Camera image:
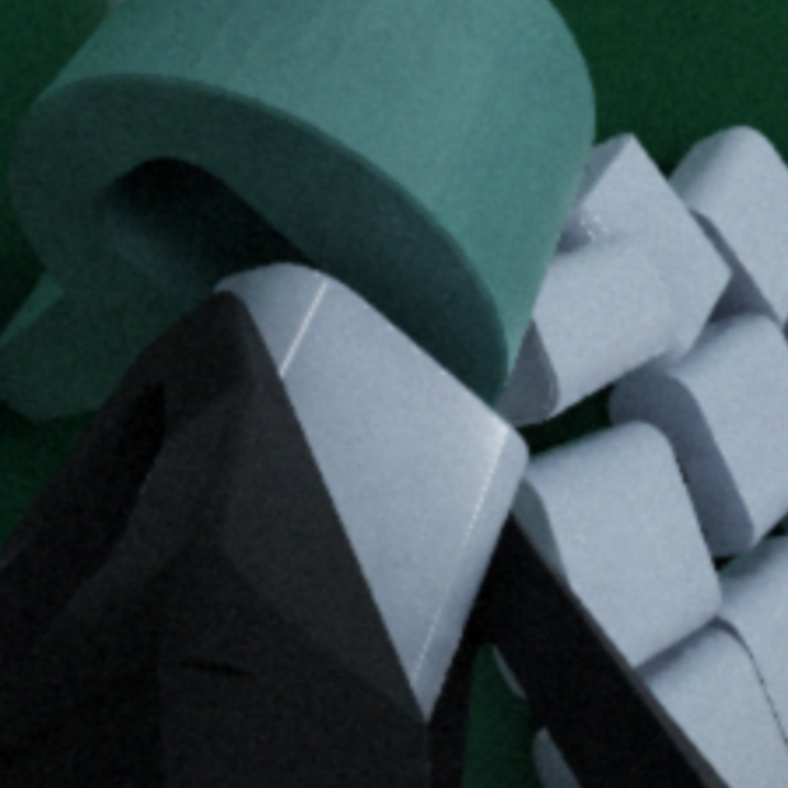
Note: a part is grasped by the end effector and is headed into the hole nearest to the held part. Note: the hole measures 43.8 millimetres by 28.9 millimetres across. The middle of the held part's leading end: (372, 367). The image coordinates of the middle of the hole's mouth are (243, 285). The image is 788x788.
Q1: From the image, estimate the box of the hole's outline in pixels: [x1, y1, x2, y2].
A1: [90, 158, 401, 397]
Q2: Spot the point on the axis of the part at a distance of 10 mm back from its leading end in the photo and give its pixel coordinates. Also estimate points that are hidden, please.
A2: (337, 439)
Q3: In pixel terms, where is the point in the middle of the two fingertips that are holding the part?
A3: (328, 428)
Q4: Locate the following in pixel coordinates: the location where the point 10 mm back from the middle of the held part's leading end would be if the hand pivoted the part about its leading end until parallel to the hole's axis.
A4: (341, 435)
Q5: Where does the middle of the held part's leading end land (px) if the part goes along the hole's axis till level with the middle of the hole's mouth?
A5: (384, 341)
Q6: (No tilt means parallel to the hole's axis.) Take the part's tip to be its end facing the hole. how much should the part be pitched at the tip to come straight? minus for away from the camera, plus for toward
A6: -8°
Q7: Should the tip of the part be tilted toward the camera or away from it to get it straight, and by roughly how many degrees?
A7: Away from the camera, 8°
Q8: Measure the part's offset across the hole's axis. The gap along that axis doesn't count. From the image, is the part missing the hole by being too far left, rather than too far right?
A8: No
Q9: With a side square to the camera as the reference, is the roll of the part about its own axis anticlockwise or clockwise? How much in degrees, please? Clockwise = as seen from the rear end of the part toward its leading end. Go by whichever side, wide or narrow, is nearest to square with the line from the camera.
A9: 29° clockwise
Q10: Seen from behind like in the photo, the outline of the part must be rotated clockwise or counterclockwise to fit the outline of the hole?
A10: counterclockwise
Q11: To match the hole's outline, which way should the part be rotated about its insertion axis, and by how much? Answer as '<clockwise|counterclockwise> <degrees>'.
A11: counterclockwise 3
